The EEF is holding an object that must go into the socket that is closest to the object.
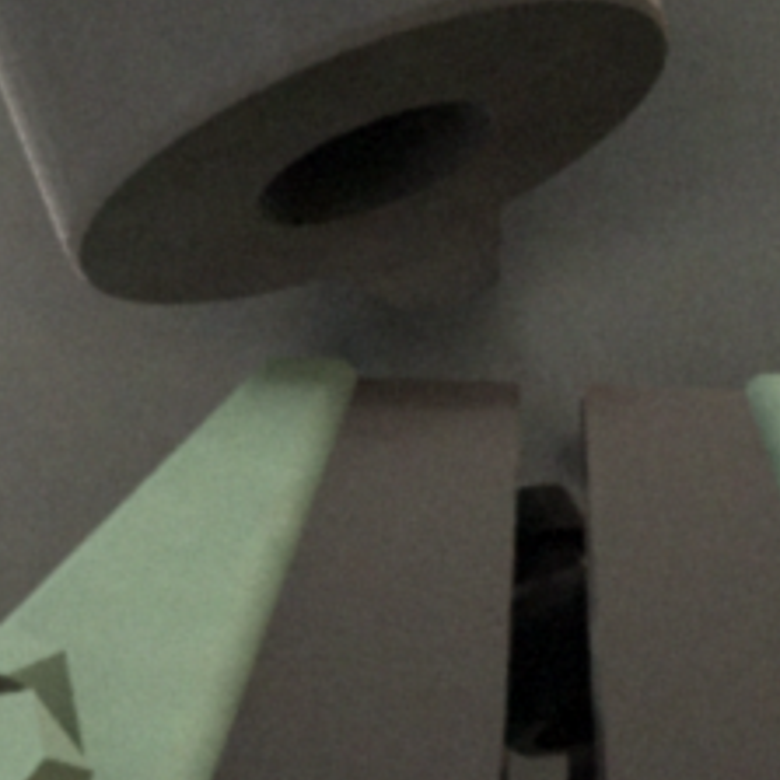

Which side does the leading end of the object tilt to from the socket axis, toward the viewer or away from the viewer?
Away

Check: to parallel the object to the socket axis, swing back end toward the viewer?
No

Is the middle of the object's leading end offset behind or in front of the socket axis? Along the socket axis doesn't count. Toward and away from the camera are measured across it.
Behind

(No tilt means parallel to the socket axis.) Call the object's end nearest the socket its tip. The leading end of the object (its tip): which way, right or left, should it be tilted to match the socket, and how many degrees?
Left, 3°

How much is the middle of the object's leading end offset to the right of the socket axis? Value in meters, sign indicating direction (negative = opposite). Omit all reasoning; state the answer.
+0.0001
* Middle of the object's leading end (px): (516, 501)
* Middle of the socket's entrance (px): (378, 166)
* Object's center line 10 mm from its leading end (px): (582, 695)
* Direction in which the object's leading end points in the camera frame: [-0.31, -0.91, 0.28]
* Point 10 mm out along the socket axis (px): (457, 363)
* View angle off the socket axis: 72 degrees
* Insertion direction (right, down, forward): [-0.37, -0.93, 0.06]
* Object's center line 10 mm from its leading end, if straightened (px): (596, 699)
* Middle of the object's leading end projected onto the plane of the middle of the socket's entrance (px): (384, 175)
